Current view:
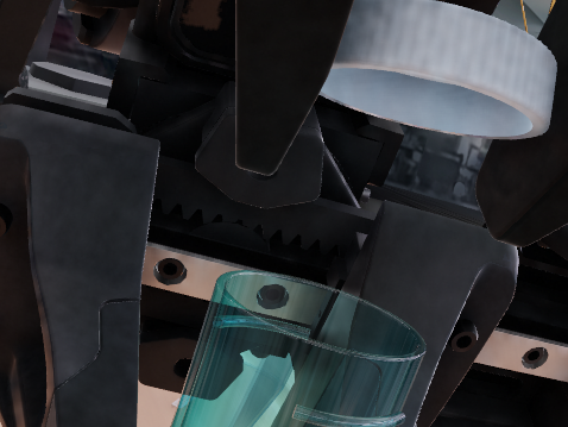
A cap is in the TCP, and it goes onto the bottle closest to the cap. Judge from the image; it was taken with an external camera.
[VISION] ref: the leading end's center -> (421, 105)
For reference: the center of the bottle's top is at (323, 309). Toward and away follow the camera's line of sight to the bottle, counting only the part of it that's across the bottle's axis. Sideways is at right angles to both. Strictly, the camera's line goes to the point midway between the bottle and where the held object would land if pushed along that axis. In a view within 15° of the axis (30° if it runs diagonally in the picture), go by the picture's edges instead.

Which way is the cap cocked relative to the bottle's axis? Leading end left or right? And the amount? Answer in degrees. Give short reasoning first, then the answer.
Leading end at (421, 105)
10 mm back along its center line: (437, 10)
If it were straight, that would be at (445, 8)
The difference has a component of 7.4 px left
At about 9.73 px/mm, that's 7.4 / 9.73 = 0.8 mm
Its back end leans asin(0.8 / 10) = 5° that way, so its leading end points right
=> right, 5 deg
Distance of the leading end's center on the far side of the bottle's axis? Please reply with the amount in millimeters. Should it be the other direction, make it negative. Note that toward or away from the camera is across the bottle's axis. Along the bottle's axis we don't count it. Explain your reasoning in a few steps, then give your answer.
Leading end at (421, 105), bottle at (323, 309)
Gap along the axis ≈ 22.4 mm
Pushed straight on, it lands at (354, 315)
Its miss has a component of 4.4 px away from the camera
Scale that way ≈ 2.38 px/mm
Offset = 4.4 / 2.38 = 1.8 mm
=> 1.8
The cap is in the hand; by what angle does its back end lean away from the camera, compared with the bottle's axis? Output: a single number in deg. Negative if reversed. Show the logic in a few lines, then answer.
Leading end at (421, 105)
10 mm back along its center line: (437, 10)
If it were straight, that would be at (445, 8)
The difference has a component of 2.7 px away from the camera
At about 1.67 px/mm, that's 2.7 / 1.67 = 1.6 mm
Its back end leans asin(1.6 / 10) = 9° that way, so its leading end points towards the camera
=> 9
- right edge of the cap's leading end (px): (545, 135)
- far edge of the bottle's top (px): (333, 287)
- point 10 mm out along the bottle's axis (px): (354, 215)
